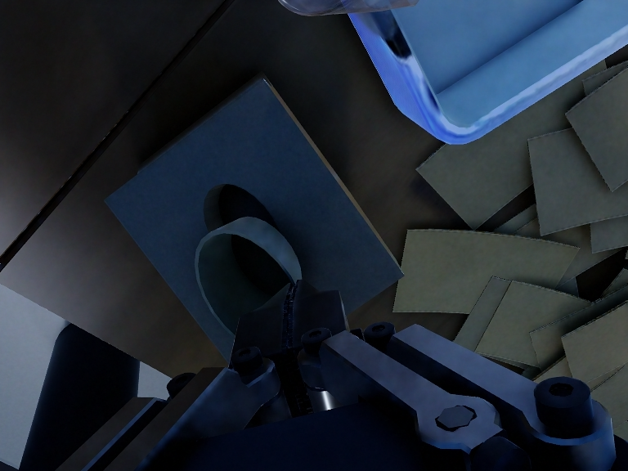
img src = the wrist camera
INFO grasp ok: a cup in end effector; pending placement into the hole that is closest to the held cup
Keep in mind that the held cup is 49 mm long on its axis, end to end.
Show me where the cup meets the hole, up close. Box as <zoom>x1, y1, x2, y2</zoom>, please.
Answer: <zoom>170, 80, 450, 360</zoom>
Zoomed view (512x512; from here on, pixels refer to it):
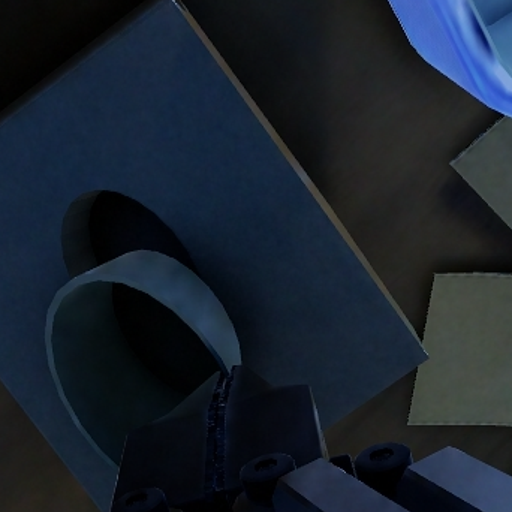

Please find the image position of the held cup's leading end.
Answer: (175, 325)

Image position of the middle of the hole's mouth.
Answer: (134, 277)

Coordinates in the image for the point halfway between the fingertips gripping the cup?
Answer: (235, 375)

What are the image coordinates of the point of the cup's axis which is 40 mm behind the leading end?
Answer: (153, 380)

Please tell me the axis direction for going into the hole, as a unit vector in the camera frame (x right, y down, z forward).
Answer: [0.04, -0.14, 0.99]

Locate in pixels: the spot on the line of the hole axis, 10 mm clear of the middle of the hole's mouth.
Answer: (126, 283)

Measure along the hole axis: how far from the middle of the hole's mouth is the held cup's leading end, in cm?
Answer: Hard to tell from nearly end-on: probably 0.00 to 2.20 cm. A side view would settle it.

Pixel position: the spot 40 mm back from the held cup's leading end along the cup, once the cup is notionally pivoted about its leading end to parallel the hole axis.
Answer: (146, 367)

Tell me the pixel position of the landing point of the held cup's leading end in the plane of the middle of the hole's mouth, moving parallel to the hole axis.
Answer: (181, 318)

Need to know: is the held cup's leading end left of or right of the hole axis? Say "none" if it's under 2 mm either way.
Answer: Right

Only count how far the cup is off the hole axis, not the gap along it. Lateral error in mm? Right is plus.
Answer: 9.9 mm

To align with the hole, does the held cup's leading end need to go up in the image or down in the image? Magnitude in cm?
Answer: Up, 0.88 cm

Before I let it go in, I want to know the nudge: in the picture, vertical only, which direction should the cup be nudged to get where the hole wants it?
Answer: Up

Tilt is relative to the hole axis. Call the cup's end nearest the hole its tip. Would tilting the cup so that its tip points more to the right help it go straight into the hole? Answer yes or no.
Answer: yes

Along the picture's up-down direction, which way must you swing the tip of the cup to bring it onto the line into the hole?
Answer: Downward
